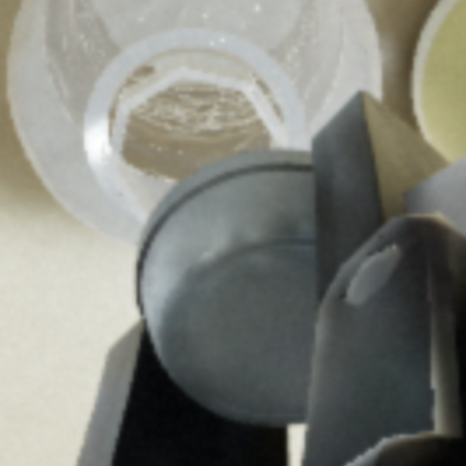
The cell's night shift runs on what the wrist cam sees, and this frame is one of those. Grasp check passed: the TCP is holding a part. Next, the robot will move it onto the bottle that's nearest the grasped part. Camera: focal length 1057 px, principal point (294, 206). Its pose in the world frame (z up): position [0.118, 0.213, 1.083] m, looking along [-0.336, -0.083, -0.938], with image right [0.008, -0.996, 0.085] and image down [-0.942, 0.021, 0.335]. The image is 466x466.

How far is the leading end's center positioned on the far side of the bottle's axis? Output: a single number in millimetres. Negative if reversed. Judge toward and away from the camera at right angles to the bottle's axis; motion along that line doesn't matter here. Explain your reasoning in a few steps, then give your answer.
Leading end at (274, 268), bottle at (197, 157)
Gap along the axis ≈ 30.9 mm
Pushed straight on, it lands at (259, 179)
Its miss has a component of 27.9 px further from the camera
Scale that way ≈ 7.09 px/mm
Offset = 27.9 / 7.09 = 3.9 mm
Answer: 3.9
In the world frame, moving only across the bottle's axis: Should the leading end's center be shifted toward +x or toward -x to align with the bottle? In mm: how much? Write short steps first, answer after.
Move to the right ≈ -8.1 mm, along [0.07, -1.00, 0.00]
Move further from the camera ≈ -3.9 mm, along [-1.00, -0.07, 0.00]
x: -8.1 × 0.07 + -3.9 × -1.0 = 3.3 mm
Answer: 3.3 mm +x
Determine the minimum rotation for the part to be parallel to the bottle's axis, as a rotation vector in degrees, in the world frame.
[-2, 11, 0]
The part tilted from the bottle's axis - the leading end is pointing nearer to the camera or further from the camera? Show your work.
If it were straight, the part would be seen about 23° from end-on
It's seen about 34° from end-on
Its back end leans 34 - 23 = 11° further from the camera, so its leading end points nearer to the camera
Answer: Nearer
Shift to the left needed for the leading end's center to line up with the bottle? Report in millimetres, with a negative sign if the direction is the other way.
8.1
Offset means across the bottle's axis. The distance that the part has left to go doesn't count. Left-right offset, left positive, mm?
-8.1 mm
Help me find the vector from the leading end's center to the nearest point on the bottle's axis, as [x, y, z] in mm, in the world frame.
[3.4, 8.3, 0.0]
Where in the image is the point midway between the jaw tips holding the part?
(301, 273)
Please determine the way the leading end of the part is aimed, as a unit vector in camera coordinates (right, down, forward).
[-0.11, -0.51, 0.85]
